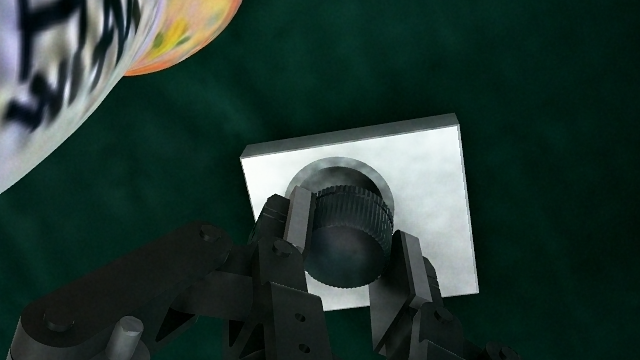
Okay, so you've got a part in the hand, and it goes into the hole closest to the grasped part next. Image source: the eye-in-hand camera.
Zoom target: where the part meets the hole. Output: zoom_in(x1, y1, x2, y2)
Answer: zoom_in(260, 100, 460, 300)
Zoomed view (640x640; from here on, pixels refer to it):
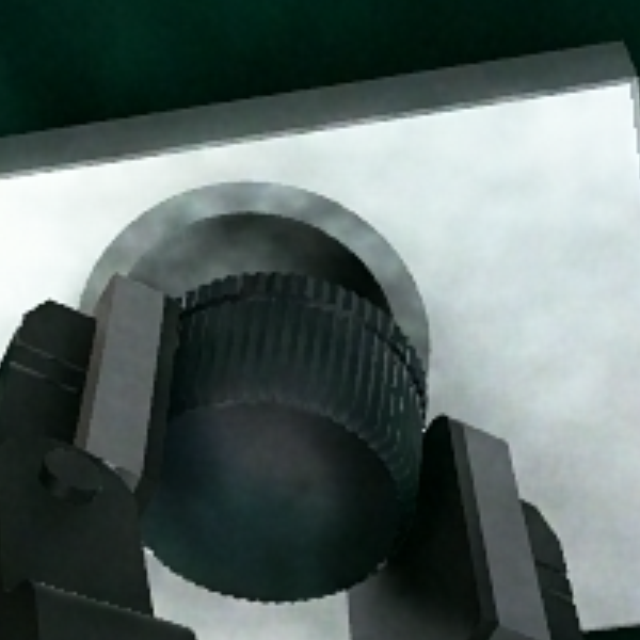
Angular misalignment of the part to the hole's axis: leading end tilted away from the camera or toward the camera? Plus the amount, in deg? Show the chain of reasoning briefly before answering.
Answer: Leading end at (279, 388)
10 mm back along its center line: (269, 455)
If it were straight, that would be at (274, 431)
The difference has a component of 26.1 px away from the camera
At about 9.27 px/mm, that's 26.1 / 9.27 = 2.8 mm
Its tail end leans asin(2.8 / 10) = 16° that way, so its leading end points toward the camera
So: 16° toward
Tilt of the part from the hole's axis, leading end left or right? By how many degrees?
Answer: 2° right
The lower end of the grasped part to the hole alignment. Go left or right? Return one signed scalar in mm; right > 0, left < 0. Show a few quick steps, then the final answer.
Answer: Leading end at (279, 388), hole at (251, 349)
Gap along the axis ≈ 9.7 mm
Pushed straight in, it lands at (283, 350)
Its miss has a component of 31.7 px right
Scale that way ≈ 9.49 px/mm
Offset = 31.7 / 9.49 = 3.3 mm
So: -3.3
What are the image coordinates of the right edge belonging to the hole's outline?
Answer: (396, 366)
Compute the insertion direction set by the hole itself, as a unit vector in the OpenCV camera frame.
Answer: [0.08, -0.36, 0.93]
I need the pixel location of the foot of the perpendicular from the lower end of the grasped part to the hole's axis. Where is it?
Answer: (246, 387)
